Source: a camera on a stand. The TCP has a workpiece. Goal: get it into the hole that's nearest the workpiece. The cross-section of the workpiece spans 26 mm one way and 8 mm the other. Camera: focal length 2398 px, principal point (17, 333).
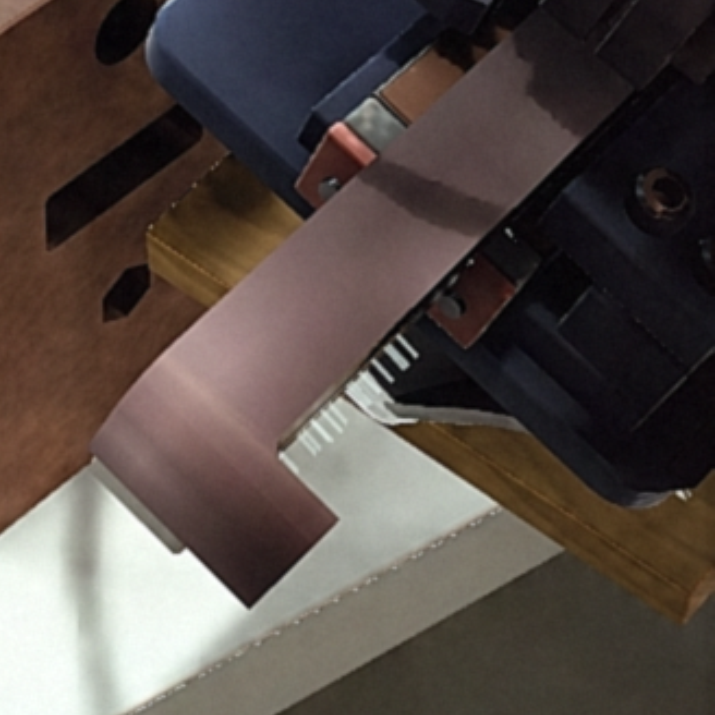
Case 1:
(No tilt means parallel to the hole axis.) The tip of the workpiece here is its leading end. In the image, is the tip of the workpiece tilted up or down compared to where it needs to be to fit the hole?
down

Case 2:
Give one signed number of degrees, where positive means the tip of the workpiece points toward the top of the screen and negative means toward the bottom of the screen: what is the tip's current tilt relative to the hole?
-3

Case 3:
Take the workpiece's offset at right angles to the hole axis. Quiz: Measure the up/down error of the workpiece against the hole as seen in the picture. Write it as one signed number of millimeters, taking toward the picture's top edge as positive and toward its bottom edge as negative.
+4.6 mm

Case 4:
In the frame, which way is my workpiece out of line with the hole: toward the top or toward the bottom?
top

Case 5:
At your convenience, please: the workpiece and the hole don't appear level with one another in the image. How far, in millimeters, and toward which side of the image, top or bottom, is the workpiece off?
Toward the top, 4.6 mm

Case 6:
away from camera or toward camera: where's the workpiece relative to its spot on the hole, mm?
away from camera, 5.8 mm

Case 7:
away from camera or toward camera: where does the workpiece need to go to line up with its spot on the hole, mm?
toward camera, 5.8 mm

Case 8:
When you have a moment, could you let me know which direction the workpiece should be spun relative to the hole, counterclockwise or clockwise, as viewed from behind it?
Clockwise

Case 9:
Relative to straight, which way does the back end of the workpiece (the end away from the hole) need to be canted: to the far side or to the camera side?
Camera side

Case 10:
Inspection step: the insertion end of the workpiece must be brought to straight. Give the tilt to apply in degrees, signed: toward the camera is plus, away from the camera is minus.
-2°
